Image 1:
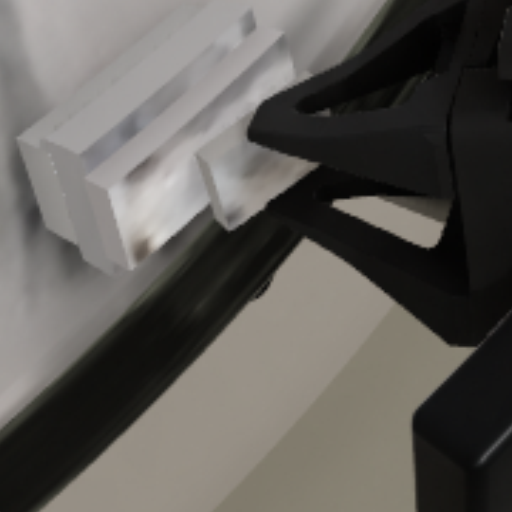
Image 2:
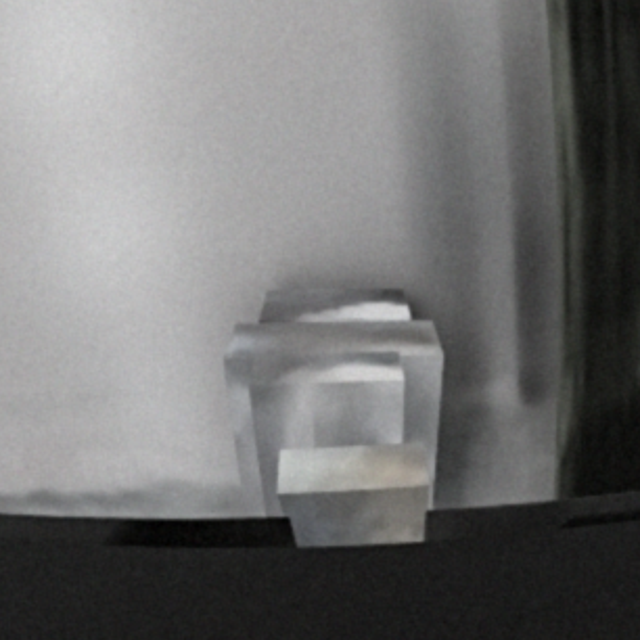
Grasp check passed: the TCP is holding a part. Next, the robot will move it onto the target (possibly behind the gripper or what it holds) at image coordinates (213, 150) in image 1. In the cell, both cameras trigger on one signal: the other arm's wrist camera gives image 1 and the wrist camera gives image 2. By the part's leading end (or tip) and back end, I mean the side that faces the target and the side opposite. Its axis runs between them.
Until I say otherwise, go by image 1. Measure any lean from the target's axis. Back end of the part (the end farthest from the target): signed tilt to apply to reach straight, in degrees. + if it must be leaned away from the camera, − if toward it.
10°

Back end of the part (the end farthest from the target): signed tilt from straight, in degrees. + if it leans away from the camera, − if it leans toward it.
-10°

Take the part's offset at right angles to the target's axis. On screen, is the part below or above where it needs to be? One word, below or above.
above

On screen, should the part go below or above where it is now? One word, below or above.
below

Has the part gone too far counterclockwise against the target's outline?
Yes

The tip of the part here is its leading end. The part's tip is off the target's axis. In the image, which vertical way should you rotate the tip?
Down

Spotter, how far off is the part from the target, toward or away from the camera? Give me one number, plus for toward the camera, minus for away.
-13.1 mm

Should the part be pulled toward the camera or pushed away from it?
pulled

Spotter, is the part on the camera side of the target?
No
